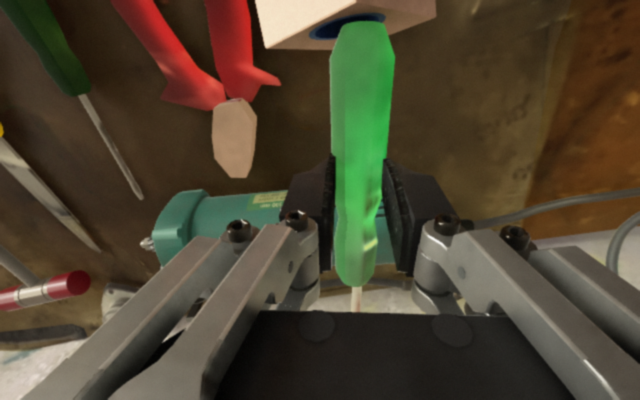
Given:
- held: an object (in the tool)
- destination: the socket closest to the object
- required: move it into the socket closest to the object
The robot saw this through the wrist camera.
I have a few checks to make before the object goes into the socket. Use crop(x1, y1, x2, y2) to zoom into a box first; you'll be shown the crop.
crop(280, 0, 560, 280)
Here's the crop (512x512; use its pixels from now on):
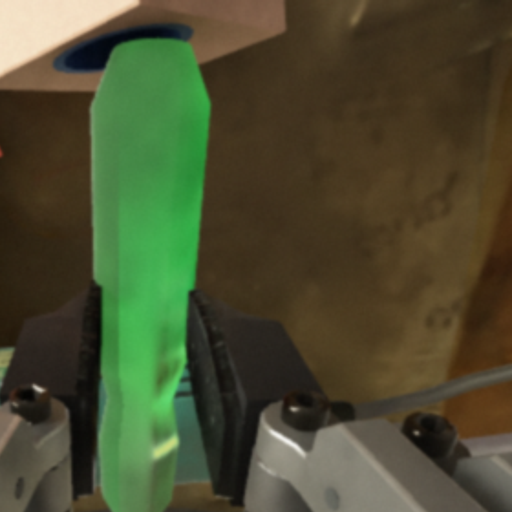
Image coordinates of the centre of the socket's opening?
(121, 51)
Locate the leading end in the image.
(151, 48)
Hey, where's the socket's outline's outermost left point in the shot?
(63, 65)
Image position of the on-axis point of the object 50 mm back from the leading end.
(143, 290)
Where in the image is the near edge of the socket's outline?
(117, 34)
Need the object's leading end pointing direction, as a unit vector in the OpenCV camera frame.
[0.00, -0.95, -0.30]
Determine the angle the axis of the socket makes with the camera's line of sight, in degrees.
77 degrees
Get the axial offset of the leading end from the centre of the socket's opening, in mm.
2.9 mm
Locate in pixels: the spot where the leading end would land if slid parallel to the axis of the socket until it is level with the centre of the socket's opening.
(149, 33)
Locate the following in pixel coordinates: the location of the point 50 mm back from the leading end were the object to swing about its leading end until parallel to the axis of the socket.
(183, 288)
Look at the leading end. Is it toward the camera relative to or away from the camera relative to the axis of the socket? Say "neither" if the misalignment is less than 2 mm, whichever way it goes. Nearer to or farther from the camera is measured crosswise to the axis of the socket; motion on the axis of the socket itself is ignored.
toward
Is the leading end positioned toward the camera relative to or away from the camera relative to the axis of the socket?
toward
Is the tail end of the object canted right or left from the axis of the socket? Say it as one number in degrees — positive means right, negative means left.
-10
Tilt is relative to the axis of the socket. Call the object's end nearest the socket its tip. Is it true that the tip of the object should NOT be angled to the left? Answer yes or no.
no
